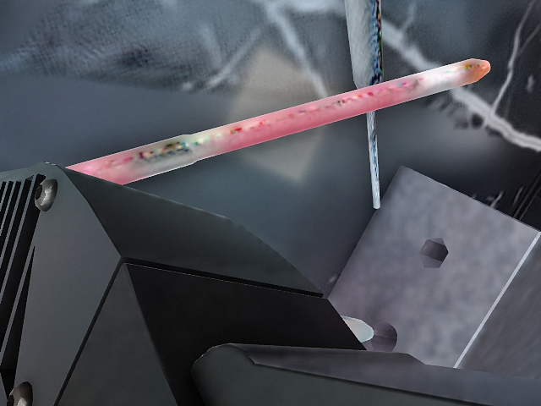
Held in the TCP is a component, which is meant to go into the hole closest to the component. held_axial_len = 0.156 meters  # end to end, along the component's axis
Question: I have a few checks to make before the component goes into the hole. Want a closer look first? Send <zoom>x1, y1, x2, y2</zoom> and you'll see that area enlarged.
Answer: <zoom>300, 290, 400, 390</zoom>
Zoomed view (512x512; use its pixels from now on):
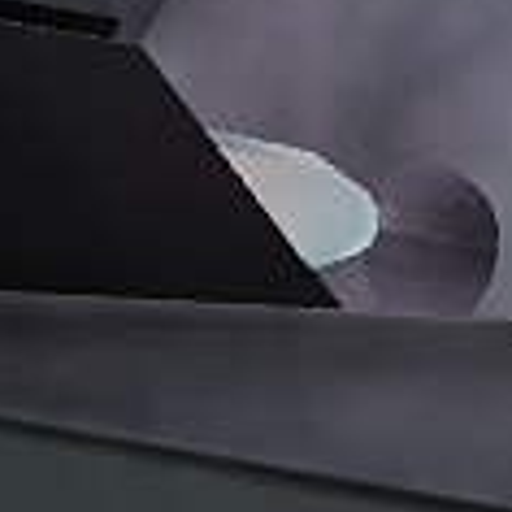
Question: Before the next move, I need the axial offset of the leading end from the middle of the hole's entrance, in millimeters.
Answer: 4
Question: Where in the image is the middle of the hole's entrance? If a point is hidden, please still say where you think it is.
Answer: (429, 242)
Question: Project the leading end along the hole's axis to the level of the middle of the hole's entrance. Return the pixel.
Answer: (401, 230)
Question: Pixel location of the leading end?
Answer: (353, 220)
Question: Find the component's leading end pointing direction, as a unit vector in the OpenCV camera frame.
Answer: [0.78, 0.29, 0.55]
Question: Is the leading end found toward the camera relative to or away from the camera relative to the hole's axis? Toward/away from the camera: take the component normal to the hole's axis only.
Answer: Away
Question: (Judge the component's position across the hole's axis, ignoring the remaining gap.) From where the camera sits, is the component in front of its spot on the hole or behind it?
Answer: behind
